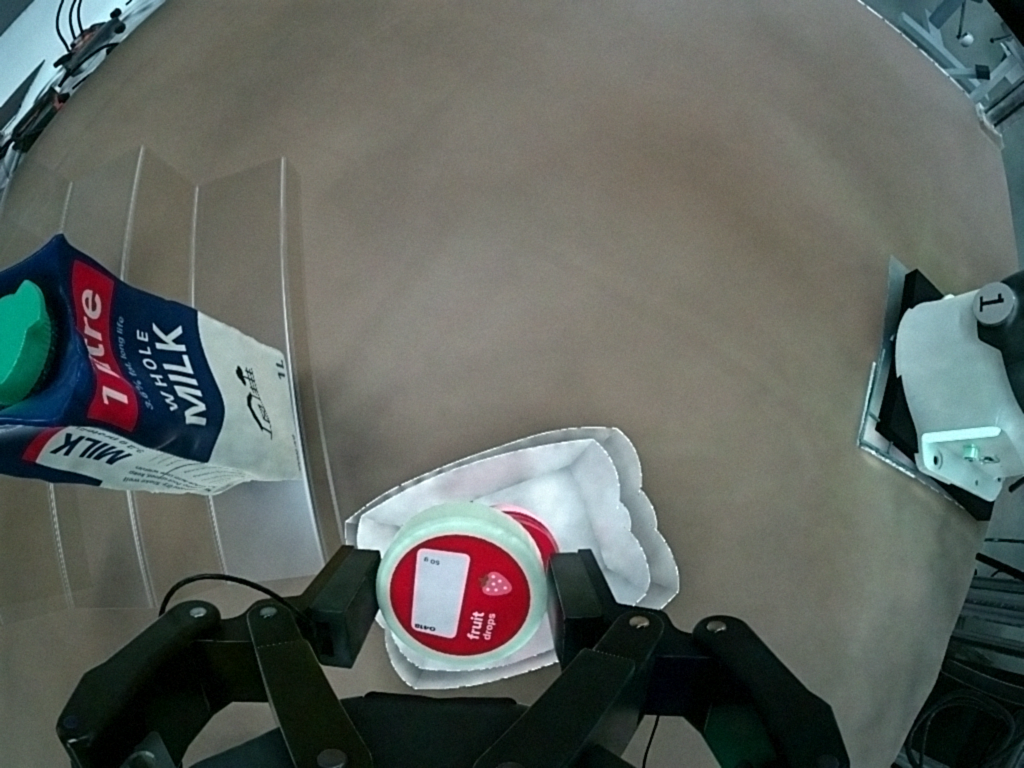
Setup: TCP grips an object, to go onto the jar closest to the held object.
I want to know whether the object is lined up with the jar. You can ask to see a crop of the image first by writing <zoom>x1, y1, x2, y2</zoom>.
<zoom>350, 440, 630, 720</zoom>
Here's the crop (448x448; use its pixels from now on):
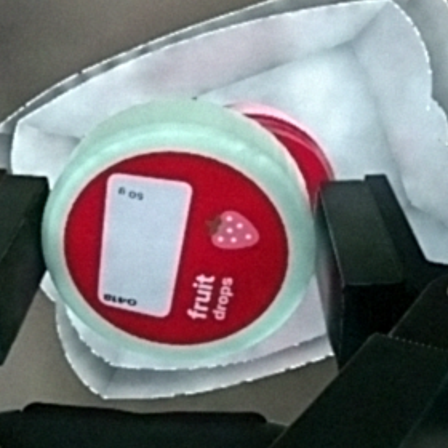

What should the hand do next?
Tilt the object's tail end 13° up in the image, pivoting on its leading end. Shift the object 18.3 mm right and 8.6 mm down in the image. Then slide it straight on.

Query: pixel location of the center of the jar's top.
[255, 216]

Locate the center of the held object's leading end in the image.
[182, 217]

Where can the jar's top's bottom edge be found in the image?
[256, 298]

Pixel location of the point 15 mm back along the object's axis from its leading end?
[177, 249]

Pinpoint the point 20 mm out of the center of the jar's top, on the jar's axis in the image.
[260, 233]

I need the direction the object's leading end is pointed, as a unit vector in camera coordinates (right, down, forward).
[-0.03, -0.04, 1.00]

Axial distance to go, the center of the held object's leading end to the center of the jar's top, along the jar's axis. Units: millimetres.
Hard to tell when looking along the axis: roughly 23 to 45 mm. A look from the side would settle it.

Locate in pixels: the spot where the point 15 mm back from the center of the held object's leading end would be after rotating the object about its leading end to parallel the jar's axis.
[179, 233]

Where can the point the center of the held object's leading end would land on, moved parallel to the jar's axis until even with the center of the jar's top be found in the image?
[187, 185]

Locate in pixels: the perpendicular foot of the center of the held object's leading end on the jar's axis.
[266, 254]
